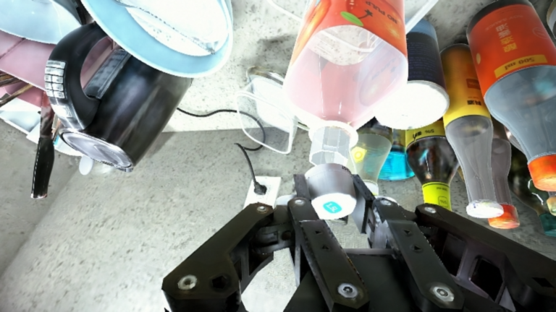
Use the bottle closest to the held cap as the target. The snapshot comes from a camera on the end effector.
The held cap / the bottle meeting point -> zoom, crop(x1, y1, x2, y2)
crop(270, 120, 370, 220)
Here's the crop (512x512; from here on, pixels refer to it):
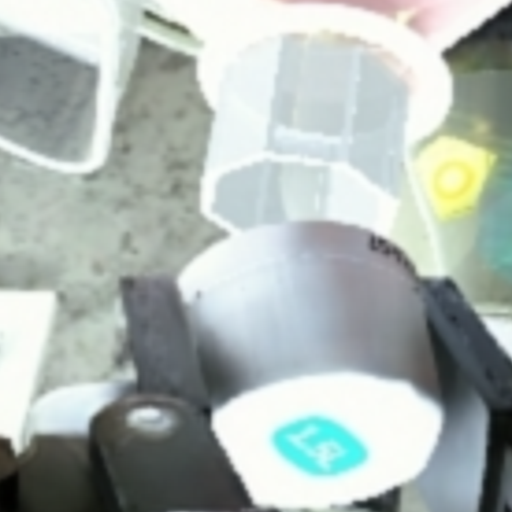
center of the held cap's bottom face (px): [293, 299]
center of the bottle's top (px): [295, 207]
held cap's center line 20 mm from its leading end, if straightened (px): [273, 445]
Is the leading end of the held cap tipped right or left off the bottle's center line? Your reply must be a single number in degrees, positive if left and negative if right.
13.7
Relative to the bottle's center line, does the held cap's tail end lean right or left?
right
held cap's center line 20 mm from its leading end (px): [317, 432]
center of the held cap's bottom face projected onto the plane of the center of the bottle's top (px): [301, 237]
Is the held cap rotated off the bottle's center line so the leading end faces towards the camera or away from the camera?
away
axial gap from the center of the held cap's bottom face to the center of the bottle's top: 9 mm
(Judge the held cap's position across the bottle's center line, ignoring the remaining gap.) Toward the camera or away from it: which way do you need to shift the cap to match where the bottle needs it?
Toward
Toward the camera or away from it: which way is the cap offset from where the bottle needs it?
Away
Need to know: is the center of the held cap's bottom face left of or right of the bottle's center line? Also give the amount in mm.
right, 1 mm
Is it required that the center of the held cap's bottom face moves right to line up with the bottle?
no
